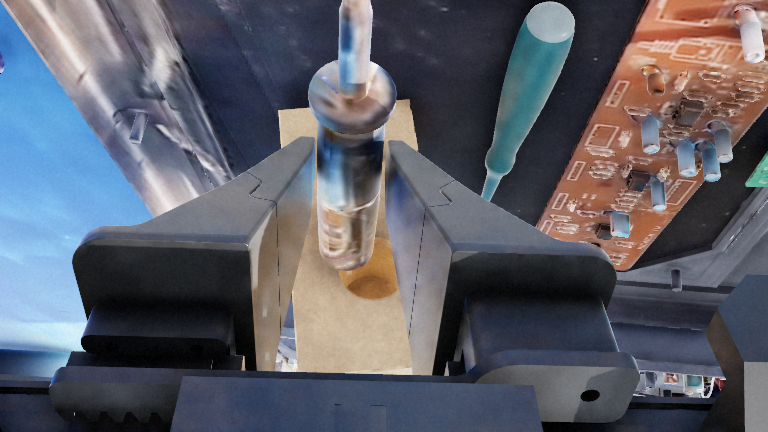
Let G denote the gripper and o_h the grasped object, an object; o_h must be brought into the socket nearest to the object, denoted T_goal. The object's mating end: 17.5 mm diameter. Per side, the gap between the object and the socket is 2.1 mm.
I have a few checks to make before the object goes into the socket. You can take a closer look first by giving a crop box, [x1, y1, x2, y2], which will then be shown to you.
[210, 120, 440, 350]
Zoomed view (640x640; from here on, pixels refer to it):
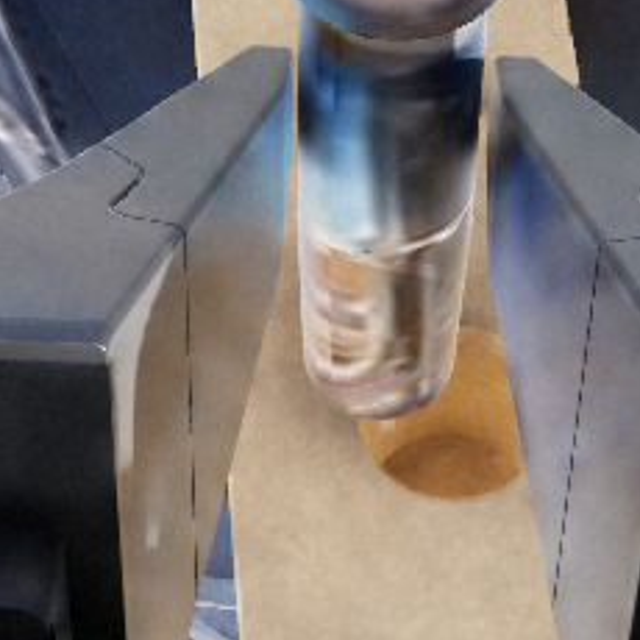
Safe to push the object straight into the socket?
Not yet. Shift the object 8.4 mm right and 5.9 mm toward the camera. Then guide it straight in.
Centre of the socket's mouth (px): (452, 410)
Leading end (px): (379, 356)
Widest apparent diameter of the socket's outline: 191 px
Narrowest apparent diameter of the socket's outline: 173 px
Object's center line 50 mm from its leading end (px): (388, 124)
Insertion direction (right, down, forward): [-0.03, 0.46, 0.89]
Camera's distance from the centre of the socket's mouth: 23.8 cm
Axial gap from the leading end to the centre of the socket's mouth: 1.6 mm
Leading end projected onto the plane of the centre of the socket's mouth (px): (379, 362)
